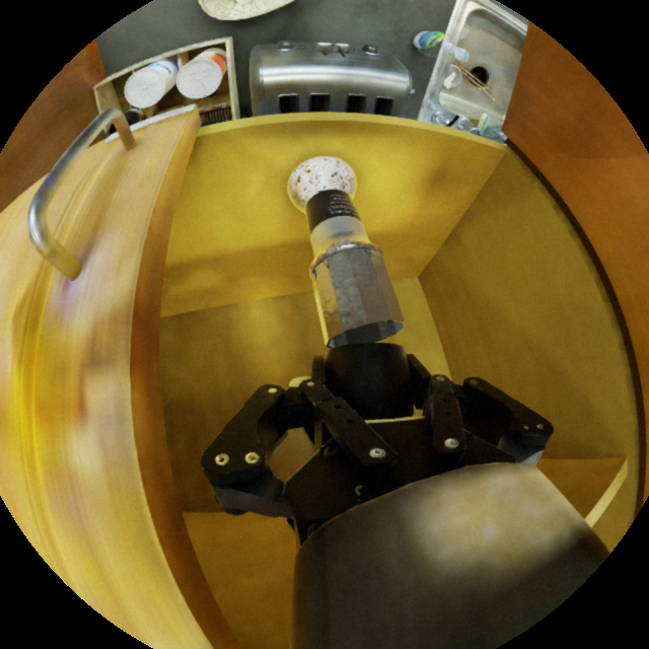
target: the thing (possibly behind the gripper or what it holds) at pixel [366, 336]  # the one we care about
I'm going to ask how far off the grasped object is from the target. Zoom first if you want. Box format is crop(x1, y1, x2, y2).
crop(260, 270, 430, 440)
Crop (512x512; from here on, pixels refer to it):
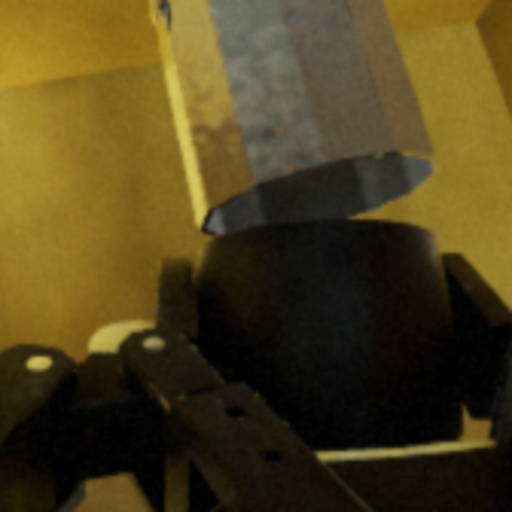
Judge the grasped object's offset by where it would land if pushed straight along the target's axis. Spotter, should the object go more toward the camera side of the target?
Yes
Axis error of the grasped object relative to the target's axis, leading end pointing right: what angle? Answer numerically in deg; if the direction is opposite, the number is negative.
11
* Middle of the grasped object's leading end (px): [317, 244]
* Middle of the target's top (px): [321, 201]
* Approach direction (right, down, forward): [-0.20, -0.92, 0.33]
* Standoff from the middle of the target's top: 0.006 m
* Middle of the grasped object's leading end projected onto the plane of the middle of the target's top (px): [311, 219]
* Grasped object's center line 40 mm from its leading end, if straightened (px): [361, 426]
